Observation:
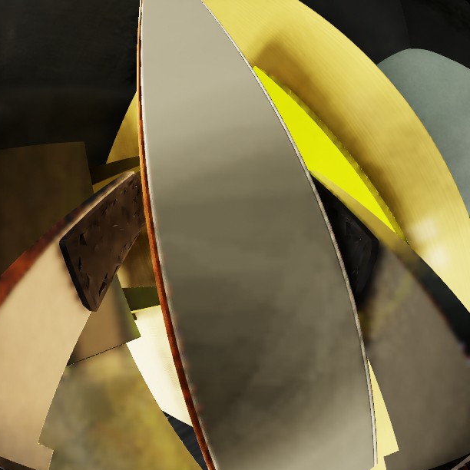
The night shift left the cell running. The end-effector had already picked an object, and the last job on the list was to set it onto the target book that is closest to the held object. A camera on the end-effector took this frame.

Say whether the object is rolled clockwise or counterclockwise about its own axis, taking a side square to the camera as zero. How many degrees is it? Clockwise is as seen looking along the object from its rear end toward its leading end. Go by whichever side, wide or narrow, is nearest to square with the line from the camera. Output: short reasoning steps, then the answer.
Across its leading end, its midline runs from [183, 88] to [262, 399]
Square to the camera, that would run from [196, 40] to [231, 364]
So it's rolled about 27° counterclockwise
=> Counterclockwise, 27°
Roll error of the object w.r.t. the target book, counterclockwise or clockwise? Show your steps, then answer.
Across its leading end, its midline runs from [183, 88] to [262, 399]
Matched to the target book, that would run from [181, 99] to [271, 404]
So it's rolled about 6° clockwise
=> Clockwise
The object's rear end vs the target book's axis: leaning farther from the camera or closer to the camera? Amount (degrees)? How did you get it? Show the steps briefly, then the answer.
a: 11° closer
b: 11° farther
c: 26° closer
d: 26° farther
If it were straight, the object would be seen about 48° from end-on
It's seen about 74° from end-on
Its rear end leans 74 - 48 = 26° farther from the camera, so its leading end points closer to the camera
=> d
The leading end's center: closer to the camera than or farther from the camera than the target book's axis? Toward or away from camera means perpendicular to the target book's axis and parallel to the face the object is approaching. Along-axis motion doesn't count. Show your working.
Leading end at [212, 202], target book at [268, 225]
Gap along the axis ≈ 67.5 mm
Pushed straight on, it lands at [273, 197]
Its miss has a component of 10.2 px closer to the camera
Scale that way ≈ 0.98 px/mm
Offset = 10.2 / 0.98 = 10.4 mm
=> Closer
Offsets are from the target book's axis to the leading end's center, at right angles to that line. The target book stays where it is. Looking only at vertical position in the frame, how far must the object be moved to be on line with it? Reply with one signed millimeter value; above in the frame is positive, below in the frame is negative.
-22.5 mm
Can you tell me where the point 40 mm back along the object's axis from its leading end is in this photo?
[146, 211]
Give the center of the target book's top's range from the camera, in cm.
20.3 cm
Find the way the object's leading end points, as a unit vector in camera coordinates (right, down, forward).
[0.94, -0.16, 0.30]
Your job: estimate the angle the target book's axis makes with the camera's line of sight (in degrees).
36°
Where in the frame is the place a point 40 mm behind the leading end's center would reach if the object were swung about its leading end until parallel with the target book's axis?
[154, 209]
